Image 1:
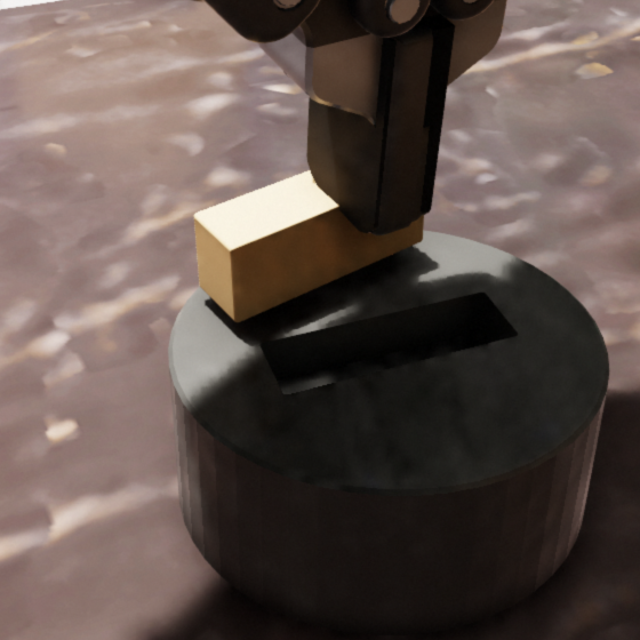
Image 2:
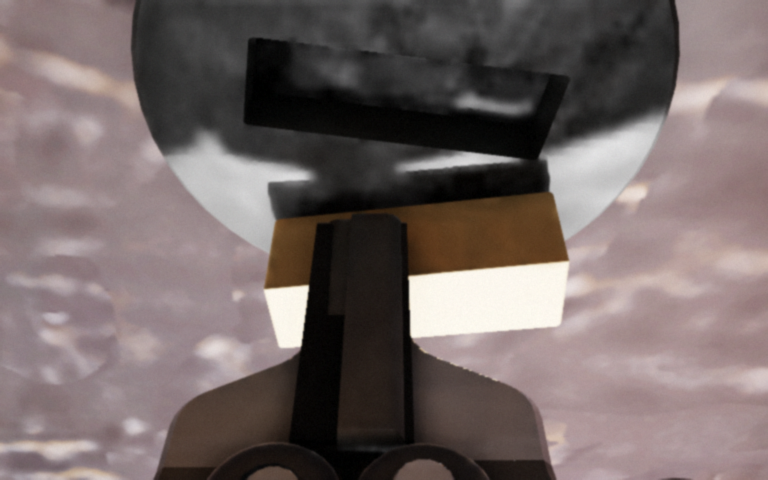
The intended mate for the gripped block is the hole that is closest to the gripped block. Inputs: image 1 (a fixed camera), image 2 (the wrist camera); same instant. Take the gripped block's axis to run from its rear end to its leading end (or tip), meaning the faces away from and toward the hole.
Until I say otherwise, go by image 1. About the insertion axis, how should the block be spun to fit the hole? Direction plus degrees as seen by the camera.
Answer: CW 15°
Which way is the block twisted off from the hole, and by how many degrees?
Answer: Counterclockwise, 15°
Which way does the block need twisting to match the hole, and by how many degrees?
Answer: Clockwise, 15°
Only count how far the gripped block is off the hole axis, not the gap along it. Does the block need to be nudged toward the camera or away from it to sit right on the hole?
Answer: Toward it
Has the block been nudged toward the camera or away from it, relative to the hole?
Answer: Away from it
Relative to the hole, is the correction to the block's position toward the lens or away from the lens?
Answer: Toward the lens
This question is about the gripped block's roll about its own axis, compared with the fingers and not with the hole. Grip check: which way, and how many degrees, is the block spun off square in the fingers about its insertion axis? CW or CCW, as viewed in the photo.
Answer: CCW 7°
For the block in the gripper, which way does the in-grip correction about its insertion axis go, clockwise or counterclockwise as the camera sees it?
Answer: clockwise
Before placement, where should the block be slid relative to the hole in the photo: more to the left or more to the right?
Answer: It should be slid more to the right.
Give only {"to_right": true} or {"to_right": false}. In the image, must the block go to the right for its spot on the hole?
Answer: {"to_right": true}
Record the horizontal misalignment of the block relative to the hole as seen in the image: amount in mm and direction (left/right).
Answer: 13.4 mm left
